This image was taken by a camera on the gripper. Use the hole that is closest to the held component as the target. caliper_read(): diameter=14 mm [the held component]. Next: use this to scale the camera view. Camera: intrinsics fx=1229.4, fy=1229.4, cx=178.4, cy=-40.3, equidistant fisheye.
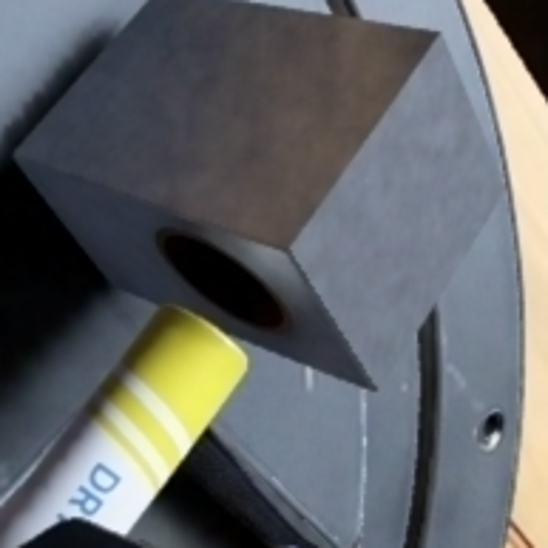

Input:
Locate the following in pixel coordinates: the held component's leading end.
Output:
(206, 332)
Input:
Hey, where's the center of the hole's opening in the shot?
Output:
(222, 282)
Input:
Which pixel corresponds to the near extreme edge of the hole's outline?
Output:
(236, 263)
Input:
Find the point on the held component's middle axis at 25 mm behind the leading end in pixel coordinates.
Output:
(91, 486)
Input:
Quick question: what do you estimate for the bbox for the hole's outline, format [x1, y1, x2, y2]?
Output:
[163, 234, 284, 327]
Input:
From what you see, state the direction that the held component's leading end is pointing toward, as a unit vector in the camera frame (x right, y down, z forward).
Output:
[0.58, -0.69, 0.43]
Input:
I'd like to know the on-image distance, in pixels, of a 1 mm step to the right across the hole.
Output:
7.4
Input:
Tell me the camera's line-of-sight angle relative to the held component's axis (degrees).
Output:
77 deg
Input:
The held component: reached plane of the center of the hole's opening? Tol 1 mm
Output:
No
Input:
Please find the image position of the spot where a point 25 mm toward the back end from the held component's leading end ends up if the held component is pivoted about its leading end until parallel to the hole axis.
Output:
(90, 484)
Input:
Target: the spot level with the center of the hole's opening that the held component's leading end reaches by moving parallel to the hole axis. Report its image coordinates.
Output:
(240, 286)
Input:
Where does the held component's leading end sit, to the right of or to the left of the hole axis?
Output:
Right
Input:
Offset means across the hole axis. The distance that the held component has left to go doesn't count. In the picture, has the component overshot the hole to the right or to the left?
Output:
It has overshot to the right.
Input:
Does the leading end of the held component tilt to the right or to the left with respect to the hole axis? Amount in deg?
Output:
Left, 1 deg
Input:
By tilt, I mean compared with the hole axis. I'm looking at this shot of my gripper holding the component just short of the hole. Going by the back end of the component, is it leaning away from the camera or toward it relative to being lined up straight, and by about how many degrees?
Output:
Away from the camera, 3°
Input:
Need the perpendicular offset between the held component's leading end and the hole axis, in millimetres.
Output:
3.8 mm
